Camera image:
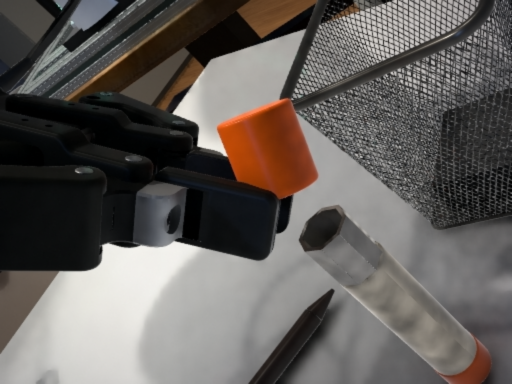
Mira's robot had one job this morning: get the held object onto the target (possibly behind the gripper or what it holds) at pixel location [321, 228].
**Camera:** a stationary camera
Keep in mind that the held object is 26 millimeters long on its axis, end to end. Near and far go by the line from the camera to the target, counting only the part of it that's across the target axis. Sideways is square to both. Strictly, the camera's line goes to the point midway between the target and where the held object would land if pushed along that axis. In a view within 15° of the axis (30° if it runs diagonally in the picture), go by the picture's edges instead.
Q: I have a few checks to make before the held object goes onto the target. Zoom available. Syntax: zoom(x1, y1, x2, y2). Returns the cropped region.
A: zoom(170, 70, 390, 290)
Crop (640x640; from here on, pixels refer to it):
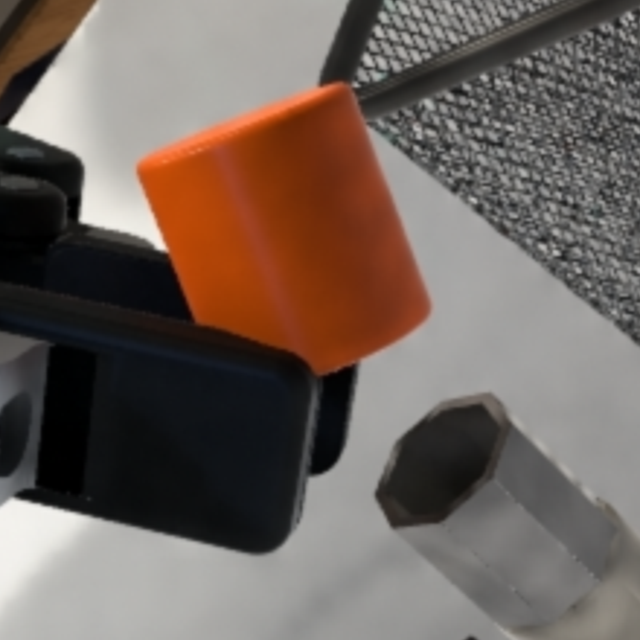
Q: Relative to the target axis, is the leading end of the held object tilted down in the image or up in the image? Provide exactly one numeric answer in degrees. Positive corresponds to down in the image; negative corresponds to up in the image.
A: 24
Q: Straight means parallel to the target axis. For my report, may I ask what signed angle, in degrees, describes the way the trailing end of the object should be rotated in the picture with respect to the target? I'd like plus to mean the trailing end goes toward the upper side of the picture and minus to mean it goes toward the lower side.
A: -24°
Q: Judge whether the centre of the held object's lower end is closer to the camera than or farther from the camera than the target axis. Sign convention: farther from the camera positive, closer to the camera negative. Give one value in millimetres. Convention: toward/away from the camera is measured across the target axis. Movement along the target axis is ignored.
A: 0
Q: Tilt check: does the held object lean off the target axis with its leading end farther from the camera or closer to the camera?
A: closer
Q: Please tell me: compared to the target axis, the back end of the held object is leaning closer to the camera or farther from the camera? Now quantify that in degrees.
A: 18° farther
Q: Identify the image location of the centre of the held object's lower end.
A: (328,351)
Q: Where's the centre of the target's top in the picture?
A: (441,459)
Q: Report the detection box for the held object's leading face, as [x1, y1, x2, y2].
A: [224, 307, 435, 397]
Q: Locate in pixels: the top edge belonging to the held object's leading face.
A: (433,309)
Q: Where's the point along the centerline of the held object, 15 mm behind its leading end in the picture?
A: (279,222)
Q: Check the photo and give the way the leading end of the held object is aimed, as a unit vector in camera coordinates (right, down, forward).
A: [0.36, 0.92, 0.17]
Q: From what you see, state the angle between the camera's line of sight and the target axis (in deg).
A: 56
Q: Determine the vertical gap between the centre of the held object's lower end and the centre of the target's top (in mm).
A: 20
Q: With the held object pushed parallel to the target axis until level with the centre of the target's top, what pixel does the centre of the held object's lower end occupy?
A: (440,459)
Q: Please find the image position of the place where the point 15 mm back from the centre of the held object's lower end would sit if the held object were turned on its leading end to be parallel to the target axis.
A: (238,264)
